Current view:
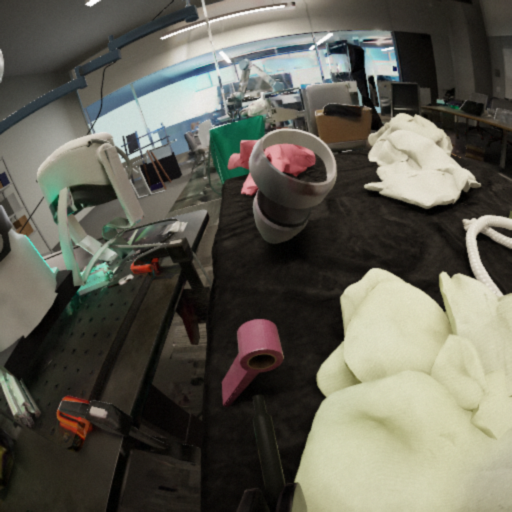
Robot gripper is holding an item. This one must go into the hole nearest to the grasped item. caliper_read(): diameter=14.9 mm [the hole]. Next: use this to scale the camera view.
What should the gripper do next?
Swing the item's tail end 12° nearer to the camera, pivoting on its leading end. Move the item 5 mm to the right and 7 mm nearer to the camera. Then push it straight in.
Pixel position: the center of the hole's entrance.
(261, 361)
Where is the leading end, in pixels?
(257, 396)
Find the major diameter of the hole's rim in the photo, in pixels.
27 px
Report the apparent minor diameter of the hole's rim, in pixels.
14 px
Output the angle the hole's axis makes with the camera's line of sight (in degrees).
58°
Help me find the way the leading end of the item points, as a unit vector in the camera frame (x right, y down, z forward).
[-0.16, -0.71, 0.69]
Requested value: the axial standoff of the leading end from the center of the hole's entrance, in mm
18 mm
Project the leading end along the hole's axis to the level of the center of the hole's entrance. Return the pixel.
(254, 369)
